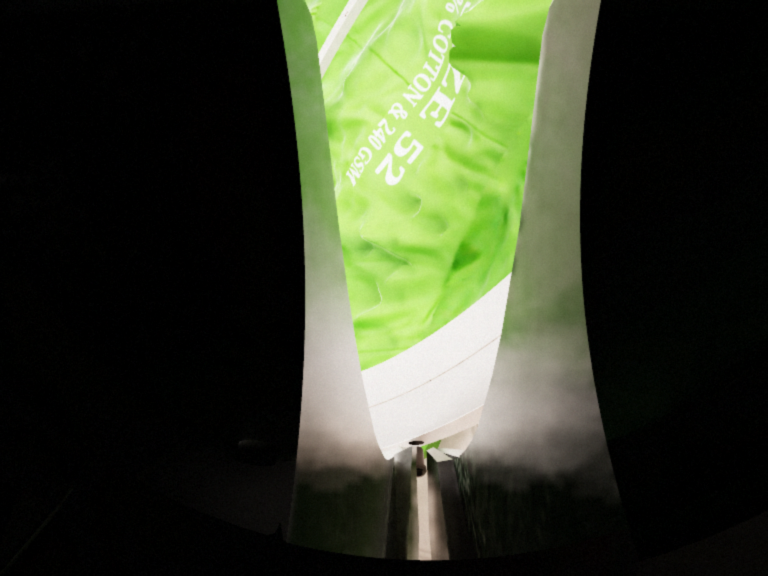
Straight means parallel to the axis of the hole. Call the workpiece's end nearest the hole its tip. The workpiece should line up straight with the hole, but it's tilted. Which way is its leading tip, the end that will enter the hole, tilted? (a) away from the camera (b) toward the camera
a
